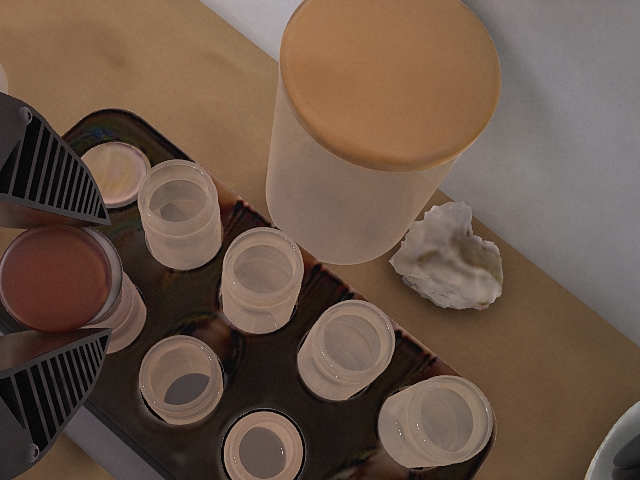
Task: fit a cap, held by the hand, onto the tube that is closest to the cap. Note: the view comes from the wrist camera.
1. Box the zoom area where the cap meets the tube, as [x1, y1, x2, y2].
[0, 200, 180, 380]
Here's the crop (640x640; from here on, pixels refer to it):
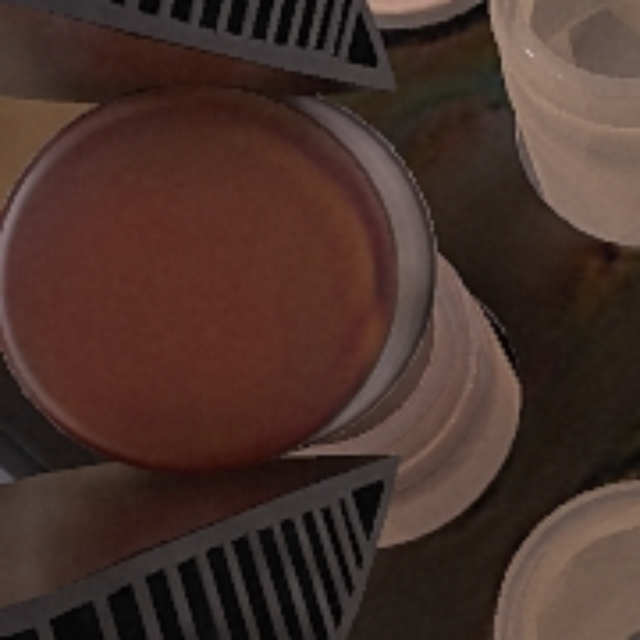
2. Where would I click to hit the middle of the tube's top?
(316, 333)
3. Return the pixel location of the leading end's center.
(242, 269)
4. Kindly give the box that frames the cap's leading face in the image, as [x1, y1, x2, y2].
[42, 80, 438, 459]
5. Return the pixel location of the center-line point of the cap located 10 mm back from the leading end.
(210, 275)
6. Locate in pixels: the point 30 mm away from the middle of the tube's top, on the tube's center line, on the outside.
(240, 234)
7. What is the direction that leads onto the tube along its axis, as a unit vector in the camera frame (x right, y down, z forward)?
[-0.13, 0.35, 0.93]
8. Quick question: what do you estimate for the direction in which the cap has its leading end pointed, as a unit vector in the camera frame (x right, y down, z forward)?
[-0.14, 0.01, 0.99]
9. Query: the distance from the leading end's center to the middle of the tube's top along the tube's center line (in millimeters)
30.1
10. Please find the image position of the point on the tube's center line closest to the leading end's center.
(239, 233)
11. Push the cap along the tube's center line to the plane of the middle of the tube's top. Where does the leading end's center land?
(319, 365)
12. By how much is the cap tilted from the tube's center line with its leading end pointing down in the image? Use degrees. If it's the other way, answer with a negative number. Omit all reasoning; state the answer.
-20
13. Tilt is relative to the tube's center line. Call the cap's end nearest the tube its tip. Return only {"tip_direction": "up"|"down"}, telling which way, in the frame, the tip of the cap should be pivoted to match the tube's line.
{"tip_direction": "down"}
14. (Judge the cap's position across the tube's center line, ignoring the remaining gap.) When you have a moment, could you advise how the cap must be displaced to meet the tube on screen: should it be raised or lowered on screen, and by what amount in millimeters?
Raised, 3.1 mm
